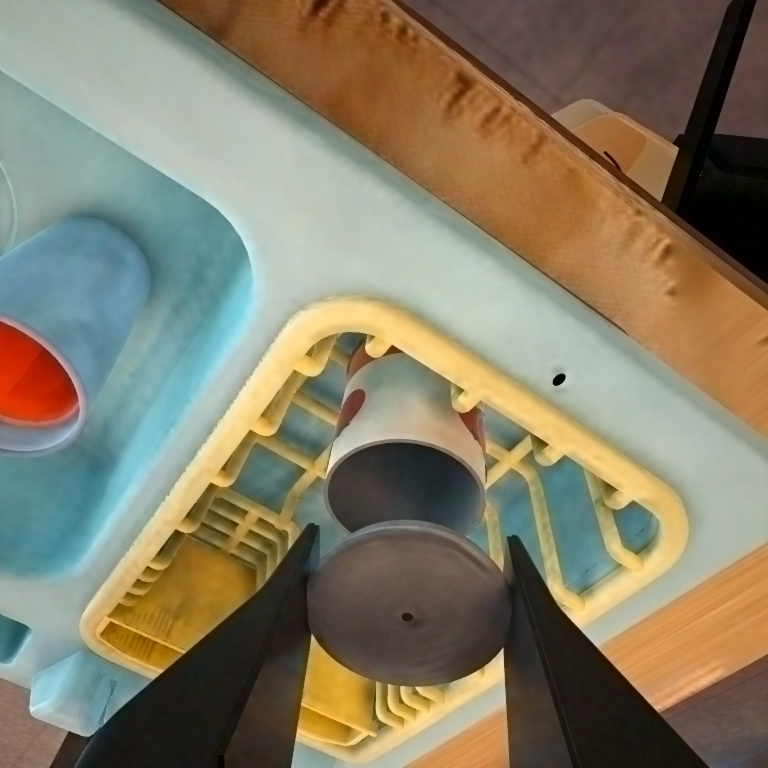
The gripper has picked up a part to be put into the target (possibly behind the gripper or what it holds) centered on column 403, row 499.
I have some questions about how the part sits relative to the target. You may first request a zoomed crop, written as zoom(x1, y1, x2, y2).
zoom(170, 308, 630, 768)
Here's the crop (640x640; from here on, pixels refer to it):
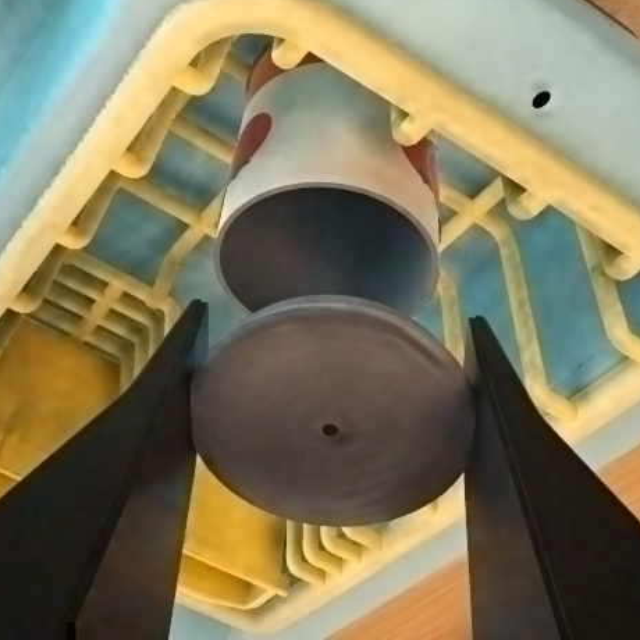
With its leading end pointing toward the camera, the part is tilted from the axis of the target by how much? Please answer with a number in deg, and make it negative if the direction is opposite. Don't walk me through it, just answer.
-9
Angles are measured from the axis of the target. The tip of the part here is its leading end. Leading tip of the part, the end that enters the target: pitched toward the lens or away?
Away
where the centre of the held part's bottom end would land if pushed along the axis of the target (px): (343,242)
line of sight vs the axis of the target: 46°
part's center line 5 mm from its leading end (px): (331,417)
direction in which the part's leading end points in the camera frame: [0.08, -0.46, 0.88]
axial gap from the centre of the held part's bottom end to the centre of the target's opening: 35 mm
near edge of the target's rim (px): (331,184)
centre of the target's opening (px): (325,266)
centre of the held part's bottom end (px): (333,394)
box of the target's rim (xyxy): [219, 184, 433, 337]
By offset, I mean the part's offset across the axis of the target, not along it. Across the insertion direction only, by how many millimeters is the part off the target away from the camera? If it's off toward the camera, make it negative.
-7 mm
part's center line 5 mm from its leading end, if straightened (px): (331,420)
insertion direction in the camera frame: [0.08, -0.59, 0.80]
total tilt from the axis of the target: 9°
